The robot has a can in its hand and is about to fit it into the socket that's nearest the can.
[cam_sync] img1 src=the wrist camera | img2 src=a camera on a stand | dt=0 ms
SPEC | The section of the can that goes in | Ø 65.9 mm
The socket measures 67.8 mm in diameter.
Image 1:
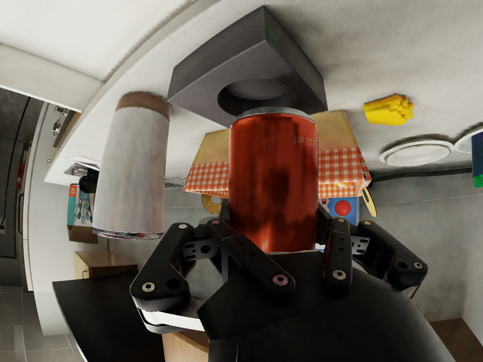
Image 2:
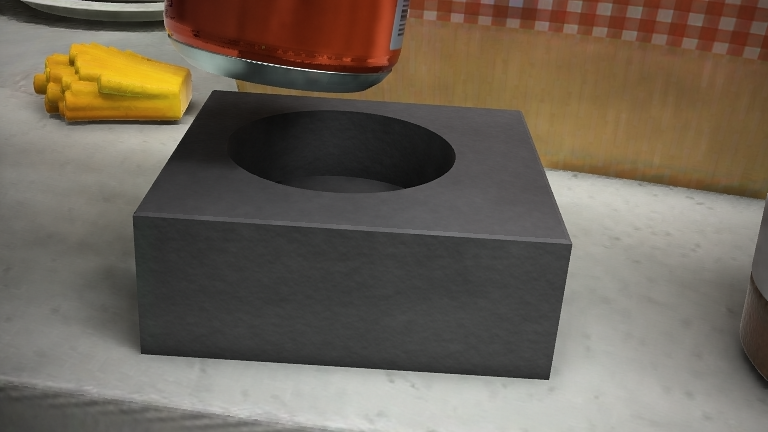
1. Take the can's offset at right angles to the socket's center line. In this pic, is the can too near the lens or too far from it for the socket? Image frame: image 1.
Too near
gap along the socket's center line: 22.5 mm
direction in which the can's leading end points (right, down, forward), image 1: [0.01, -1.00, 0.00]
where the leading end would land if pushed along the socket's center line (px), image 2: (278, 147)
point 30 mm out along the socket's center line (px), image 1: (256, 133)
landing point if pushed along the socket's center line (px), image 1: (272, 93)
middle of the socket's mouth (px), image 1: (256, 102)
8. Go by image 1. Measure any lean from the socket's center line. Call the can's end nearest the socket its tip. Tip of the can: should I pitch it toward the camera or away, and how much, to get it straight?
Away, 10°
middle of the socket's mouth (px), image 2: (341, 147)
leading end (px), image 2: (279, 72)
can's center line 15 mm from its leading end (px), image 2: (286, 19)
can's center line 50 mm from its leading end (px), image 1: (273, 184)
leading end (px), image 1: (273, 117)
